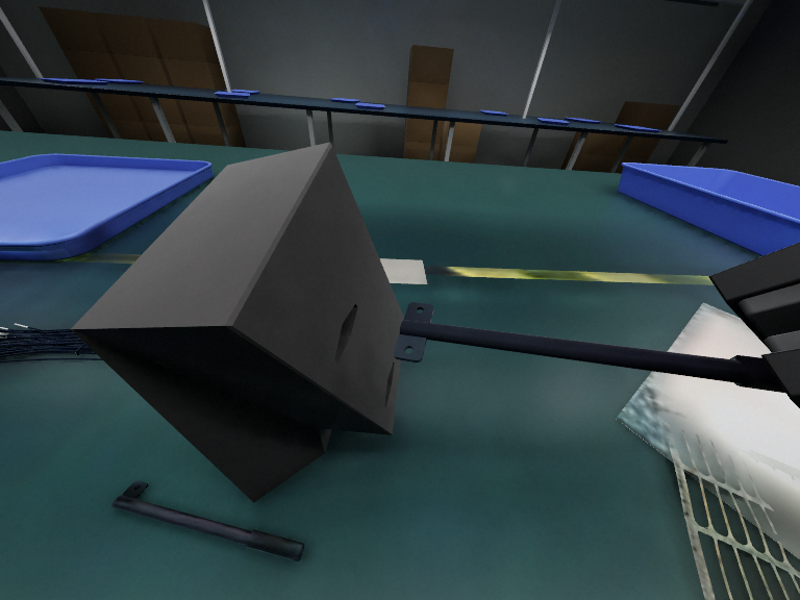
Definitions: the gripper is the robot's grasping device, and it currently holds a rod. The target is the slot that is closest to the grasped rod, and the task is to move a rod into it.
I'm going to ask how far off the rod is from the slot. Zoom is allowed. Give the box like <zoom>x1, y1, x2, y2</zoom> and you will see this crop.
<zoom>240, 160, 650, 570</zoom>
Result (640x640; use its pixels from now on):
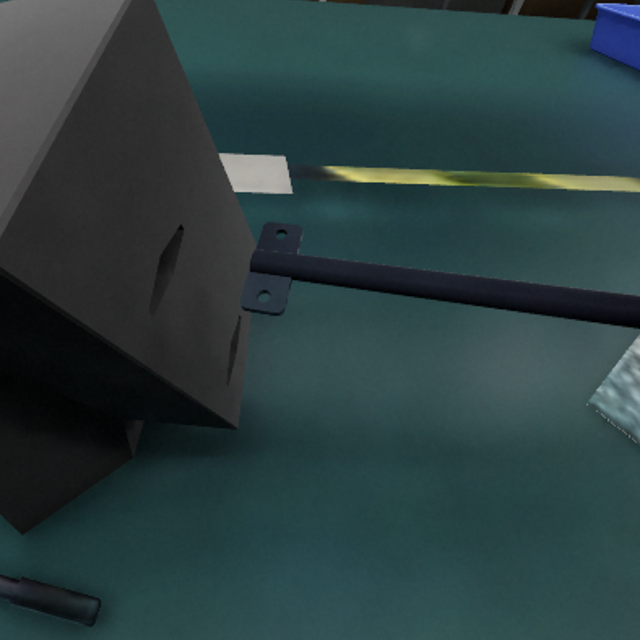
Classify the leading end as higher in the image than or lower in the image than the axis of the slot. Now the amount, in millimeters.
higher, 0.4 mm
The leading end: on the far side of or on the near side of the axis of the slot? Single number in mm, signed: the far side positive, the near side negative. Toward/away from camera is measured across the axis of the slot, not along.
-3.9
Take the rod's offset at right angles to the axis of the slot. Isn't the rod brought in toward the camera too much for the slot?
Yes
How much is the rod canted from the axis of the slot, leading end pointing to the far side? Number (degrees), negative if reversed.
+1
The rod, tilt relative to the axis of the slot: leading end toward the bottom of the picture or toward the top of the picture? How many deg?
up, 8 deg
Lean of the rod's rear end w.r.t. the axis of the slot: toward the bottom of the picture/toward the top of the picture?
down
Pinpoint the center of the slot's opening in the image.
(167, 265)
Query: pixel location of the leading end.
(252, 261)
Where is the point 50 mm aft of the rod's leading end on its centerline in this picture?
(597, 306)
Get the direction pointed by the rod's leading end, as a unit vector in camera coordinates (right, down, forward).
[-0.95, -0.09, 0.29]
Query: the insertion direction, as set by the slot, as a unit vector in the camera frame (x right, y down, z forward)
[-0.97, 0.04, 0.26]
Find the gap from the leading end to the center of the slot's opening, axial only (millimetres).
18.2 mm
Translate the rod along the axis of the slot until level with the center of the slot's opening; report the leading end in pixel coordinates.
(157, 263)
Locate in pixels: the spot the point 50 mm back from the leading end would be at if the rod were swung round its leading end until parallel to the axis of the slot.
(591, 255)
